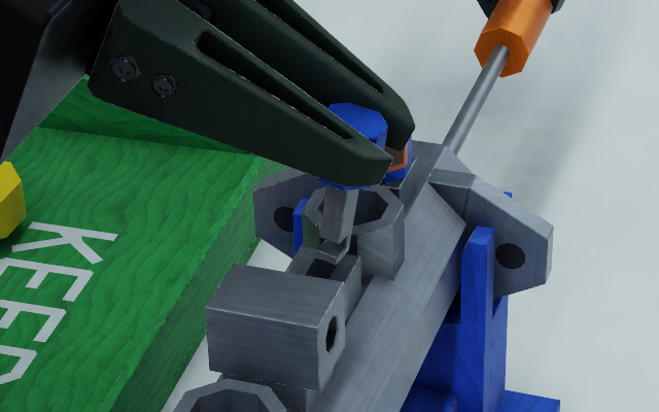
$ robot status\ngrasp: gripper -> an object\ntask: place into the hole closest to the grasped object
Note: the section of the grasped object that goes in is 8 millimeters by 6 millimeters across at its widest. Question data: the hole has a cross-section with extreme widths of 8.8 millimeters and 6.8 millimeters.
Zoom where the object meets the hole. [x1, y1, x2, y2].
[250, 150, 430, 330]
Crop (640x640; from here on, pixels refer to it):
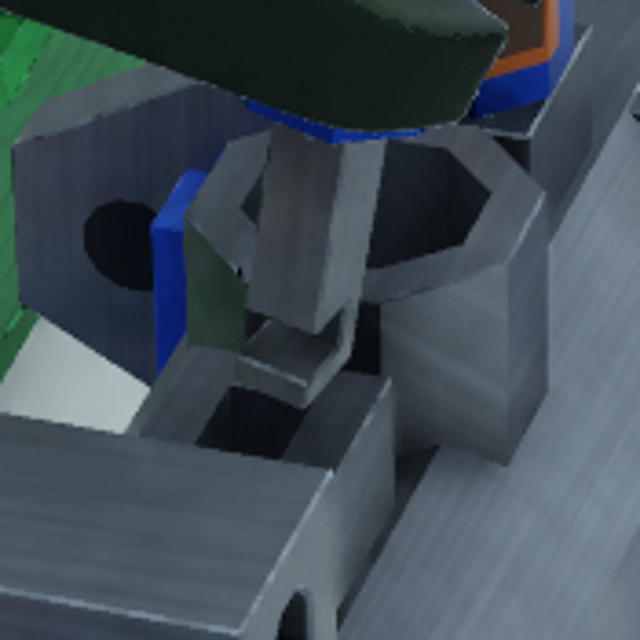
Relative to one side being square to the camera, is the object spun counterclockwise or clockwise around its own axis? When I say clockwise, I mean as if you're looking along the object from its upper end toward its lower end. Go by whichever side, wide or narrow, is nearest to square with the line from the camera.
clockwise
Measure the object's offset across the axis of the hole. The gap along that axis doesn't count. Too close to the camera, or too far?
Too close.
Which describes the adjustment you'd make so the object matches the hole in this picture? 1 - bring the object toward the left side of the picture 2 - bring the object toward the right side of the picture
1
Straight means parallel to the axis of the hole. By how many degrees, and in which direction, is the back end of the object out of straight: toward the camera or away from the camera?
4°, toward the camera
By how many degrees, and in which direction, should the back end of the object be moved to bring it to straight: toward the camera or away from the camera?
4°, away from the camera
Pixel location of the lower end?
(291, 370)
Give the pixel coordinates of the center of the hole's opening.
(253, 424)
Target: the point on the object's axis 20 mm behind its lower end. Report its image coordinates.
(327, 149)
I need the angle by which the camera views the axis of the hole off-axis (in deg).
56 degrees
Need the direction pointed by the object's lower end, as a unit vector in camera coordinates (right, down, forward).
[-0.13, 0.80, 0.59]
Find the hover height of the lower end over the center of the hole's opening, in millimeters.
5.8 mm
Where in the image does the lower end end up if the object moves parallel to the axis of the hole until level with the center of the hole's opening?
(293, 435)
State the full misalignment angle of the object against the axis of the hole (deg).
9 degrees
